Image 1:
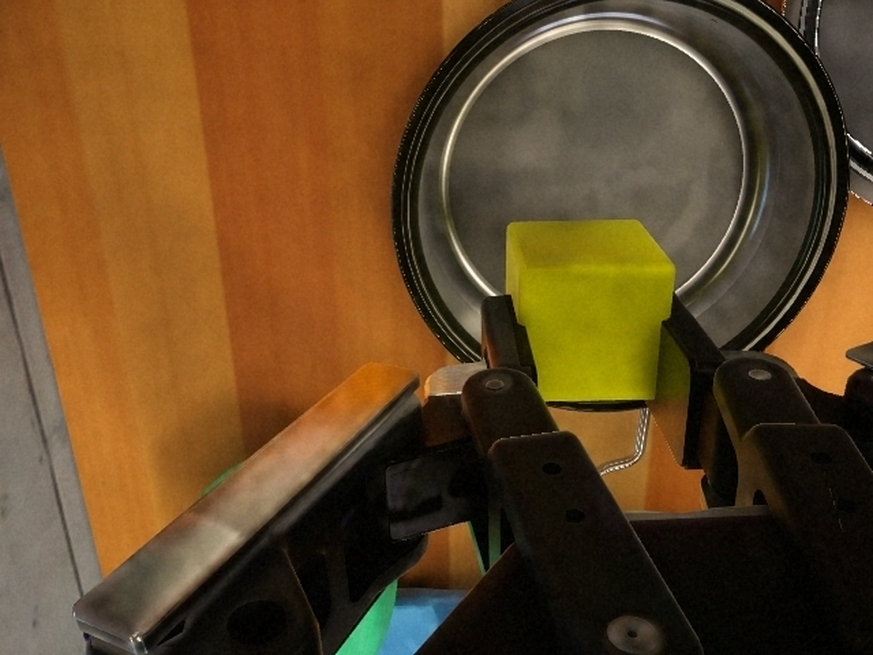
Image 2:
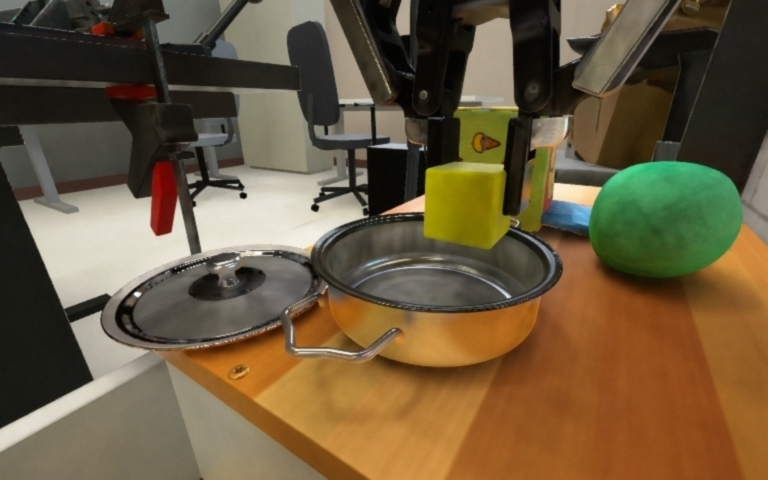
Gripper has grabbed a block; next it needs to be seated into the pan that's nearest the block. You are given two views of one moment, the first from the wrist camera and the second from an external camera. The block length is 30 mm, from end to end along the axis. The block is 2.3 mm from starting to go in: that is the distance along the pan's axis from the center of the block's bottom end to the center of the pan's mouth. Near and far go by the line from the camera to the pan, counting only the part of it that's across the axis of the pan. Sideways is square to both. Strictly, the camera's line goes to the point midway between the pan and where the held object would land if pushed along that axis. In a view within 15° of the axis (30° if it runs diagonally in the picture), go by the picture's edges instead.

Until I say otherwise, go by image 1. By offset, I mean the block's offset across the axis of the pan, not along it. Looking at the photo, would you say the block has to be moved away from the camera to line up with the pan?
No

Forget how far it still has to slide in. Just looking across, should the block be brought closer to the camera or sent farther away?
closer

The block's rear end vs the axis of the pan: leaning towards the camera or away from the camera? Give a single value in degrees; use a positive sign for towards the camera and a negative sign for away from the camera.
-2

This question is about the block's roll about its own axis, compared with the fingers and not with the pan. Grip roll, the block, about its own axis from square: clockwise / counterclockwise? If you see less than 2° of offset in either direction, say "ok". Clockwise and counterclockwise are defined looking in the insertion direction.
ok
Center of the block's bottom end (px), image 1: (569, 281)
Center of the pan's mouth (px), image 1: (617, 214)
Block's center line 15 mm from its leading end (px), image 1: (581, 307)
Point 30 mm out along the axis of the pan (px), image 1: (650, 256)
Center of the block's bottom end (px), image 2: (467, 234)
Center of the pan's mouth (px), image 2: (431, 245)
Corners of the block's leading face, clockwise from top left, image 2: (422, 238), (449, 221), (509, 231), (490, 251)
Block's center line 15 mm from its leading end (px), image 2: (469, 201)
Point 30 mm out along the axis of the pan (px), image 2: (434, 174)
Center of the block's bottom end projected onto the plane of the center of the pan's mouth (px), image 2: (466, 239)
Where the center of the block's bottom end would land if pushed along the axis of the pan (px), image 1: (568, 277)
